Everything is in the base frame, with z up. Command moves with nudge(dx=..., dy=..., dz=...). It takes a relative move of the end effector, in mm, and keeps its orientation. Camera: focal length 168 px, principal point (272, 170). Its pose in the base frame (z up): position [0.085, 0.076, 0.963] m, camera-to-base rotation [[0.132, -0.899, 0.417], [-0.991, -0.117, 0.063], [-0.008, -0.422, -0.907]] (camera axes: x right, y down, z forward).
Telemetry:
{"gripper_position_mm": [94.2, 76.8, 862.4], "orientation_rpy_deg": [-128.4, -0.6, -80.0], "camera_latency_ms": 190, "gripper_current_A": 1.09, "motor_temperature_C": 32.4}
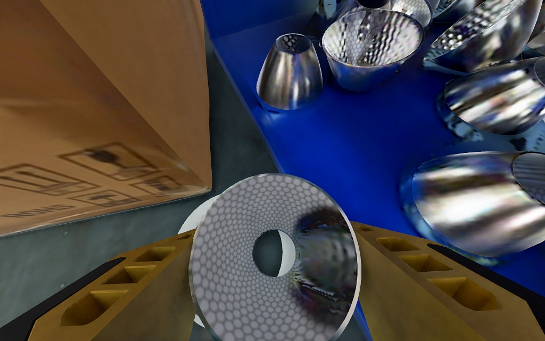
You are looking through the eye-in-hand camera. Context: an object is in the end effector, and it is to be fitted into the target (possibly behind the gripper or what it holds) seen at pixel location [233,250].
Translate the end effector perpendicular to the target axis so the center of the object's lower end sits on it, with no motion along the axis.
nudge(dx=-3.1, dy=28.8, dz=0.0)
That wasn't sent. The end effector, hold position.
nudge(dx=0.0, dy=0.0, dz=0.0)
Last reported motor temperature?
32.4 C
